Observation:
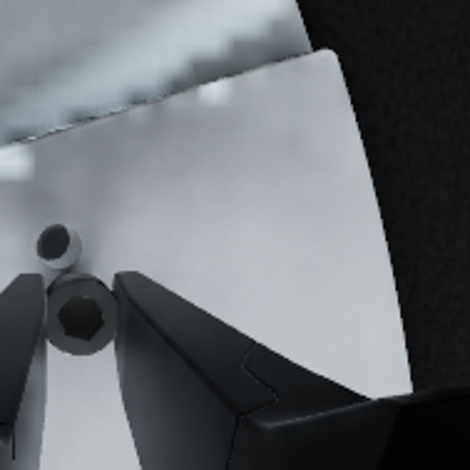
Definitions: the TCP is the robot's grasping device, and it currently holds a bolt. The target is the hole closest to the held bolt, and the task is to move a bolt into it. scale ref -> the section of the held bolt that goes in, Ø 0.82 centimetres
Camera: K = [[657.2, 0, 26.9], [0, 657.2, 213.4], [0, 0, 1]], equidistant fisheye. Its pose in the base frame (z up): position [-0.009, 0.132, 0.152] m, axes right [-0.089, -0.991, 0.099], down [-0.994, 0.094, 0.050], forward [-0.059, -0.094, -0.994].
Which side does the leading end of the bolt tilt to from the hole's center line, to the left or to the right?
right
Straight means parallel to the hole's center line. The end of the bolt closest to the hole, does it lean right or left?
It leans right.
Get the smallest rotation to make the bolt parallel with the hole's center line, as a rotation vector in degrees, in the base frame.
[5, -2, 0]
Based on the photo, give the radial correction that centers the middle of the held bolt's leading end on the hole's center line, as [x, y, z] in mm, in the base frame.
[9.4, 1.2, 0.0]
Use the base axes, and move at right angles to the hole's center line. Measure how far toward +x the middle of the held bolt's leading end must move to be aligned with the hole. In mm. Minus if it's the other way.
9.4
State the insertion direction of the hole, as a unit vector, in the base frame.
[0.00, 0.00, -1.00]
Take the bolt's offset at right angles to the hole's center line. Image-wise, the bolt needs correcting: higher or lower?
Higher
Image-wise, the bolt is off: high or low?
Low
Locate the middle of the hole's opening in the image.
[59, 246]
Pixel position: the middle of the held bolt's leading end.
[69, 292]
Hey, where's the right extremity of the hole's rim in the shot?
[81, 246]
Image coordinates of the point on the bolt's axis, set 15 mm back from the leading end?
[74, 304]
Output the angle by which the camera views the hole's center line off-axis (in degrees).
10°
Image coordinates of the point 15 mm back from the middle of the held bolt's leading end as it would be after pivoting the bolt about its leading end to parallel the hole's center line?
[82, 306]
